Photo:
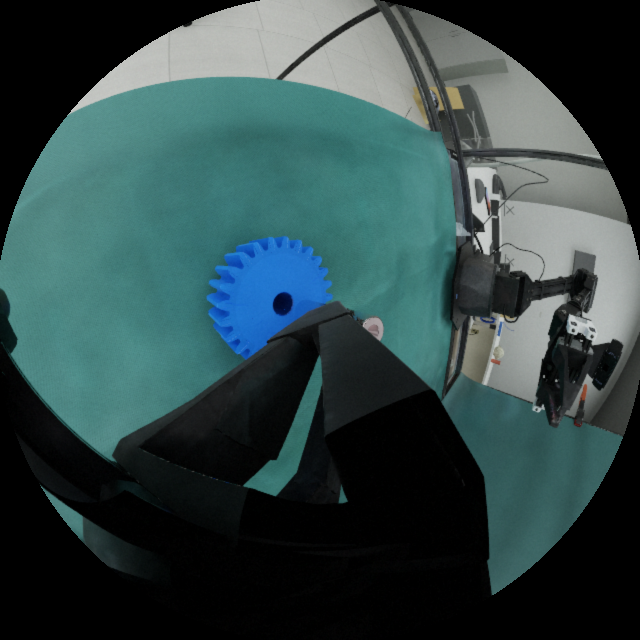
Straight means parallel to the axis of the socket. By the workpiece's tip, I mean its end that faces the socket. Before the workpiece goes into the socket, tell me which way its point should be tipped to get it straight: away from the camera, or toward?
Toward
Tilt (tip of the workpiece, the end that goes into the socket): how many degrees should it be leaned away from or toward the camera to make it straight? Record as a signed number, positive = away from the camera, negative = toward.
-8°
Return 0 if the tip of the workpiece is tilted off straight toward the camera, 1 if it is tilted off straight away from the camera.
1
